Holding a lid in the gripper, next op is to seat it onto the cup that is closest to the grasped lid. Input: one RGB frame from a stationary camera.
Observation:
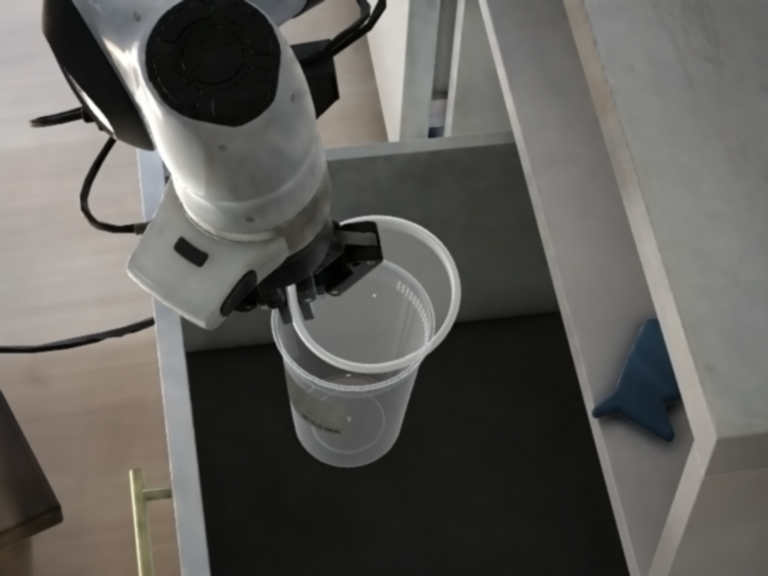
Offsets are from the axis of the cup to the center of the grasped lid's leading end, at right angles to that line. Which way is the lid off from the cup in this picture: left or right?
right

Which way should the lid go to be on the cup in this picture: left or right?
left

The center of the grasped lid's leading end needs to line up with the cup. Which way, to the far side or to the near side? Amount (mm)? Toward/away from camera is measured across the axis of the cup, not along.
8.5 mm to the far side

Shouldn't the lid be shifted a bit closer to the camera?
No

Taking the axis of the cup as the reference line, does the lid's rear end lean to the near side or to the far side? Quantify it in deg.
11 deg to the near side

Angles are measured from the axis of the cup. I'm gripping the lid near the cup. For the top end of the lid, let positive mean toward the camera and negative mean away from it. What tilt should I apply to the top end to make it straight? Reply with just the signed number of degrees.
-11

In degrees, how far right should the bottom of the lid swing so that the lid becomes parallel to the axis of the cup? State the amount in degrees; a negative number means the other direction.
-6

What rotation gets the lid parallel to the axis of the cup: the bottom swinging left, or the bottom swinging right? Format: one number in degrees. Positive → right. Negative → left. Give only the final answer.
-6

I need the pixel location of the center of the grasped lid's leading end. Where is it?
[374, 295]

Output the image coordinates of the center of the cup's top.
[353, 320]

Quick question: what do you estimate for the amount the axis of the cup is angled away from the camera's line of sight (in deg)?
34

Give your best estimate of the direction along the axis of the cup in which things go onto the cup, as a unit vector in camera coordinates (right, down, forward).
[-0.04, 0.58, 0.81]

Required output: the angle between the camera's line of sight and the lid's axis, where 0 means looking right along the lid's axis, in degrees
25

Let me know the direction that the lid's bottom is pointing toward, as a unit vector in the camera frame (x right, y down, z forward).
[0.08, 0.42, 0.91]

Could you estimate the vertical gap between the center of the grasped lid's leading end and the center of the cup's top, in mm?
43.5

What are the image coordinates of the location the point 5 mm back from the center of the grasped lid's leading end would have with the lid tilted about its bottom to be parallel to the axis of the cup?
[374, 291]

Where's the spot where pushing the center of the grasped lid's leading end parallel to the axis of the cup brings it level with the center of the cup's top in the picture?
[372, 331]

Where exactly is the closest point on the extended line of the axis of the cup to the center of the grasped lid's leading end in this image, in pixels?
[354, 284]

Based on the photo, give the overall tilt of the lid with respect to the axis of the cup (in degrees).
13
